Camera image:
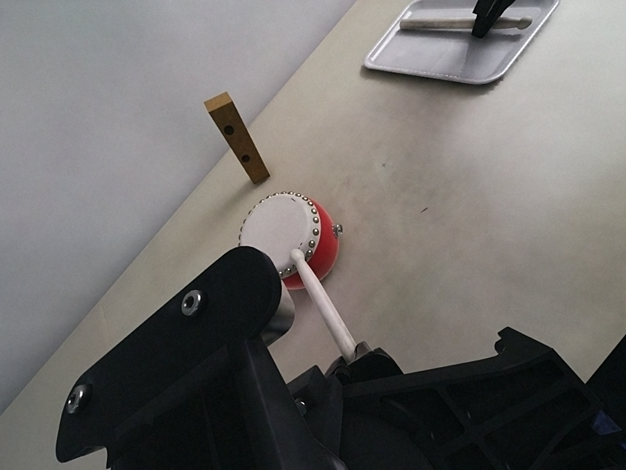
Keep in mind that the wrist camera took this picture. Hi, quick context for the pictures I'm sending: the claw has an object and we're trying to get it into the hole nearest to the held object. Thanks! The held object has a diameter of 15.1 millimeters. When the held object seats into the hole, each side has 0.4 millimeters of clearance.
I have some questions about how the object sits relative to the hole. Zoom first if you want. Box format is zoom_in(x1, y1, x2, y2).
zoom_in(140, 80, 400, 340)
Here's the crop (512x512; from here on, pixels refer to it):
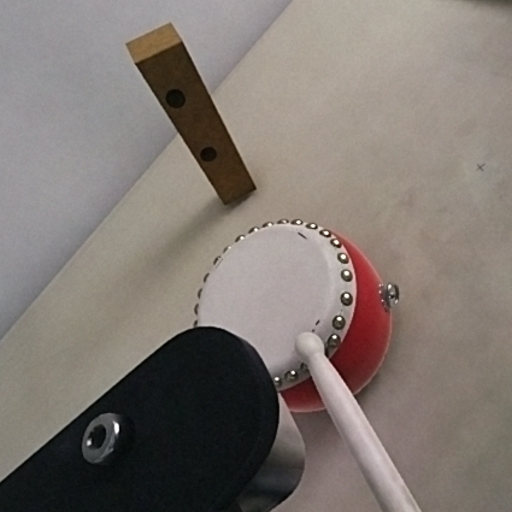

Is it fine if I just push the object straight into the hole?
Yes. It's lined up and straight, so guide it straight in.
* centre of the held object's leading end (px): x=301, y=334
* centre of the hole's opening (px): x=175, y=98
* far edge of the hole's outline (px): x=180, y=107
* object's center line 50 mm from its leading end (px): x=346, y=414
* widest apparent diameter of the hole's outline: 20 px
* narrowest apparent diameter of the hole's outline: 18 px
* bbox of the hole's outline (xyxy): [165, 89, 185, 108]
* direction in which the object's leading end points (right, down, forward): [-0.48, -0.72, 0.50]
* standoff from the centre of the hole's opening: 256.1 mm
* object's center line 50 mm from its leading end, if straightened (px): x=345, y=416
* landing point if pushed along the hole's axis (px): x=175, y=98
